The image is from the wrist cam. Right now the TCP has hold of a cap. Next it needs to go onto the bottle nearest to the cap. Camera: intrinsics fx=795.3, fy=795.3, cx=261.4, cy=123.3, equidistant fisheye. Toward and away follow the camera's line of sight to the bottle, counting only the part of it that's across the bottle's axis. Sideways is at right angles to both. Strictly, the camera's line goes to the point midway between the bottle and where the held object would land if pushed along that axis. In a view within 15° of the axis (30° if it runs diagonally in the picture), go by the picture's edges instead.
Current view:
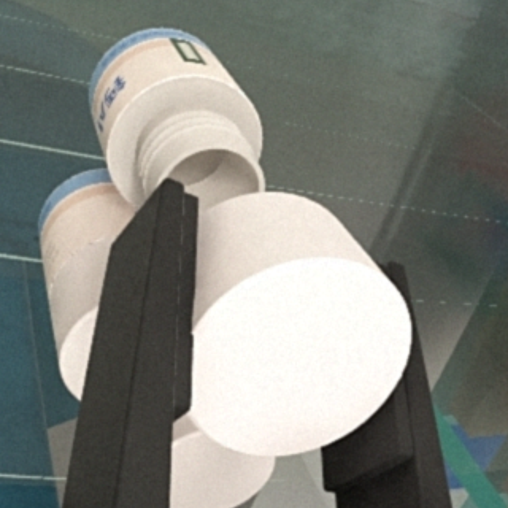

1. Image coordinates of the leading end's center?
[256, 288]

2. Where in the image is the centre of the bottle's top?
[210, 195]

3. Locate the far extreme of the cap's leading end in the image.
[295, 358]

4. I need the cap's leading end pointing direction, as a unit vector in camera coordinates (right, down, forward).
[-0.28, -0.32, 0.90]

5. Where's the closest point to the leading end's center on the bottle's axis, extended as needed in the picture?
[258, 284]

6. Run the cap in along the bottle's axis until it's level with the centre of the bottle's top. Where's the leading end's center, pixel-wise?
[208, 198]

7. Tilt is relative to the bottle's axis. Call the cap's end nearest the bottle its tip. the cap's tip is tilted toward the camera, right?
no

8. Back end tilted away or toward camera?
toward

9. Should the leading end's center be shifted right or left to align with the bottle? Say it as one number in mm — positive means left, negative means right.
-0.7

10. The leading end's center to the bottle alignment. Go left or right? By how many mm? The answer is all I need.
right, 0.7 mm
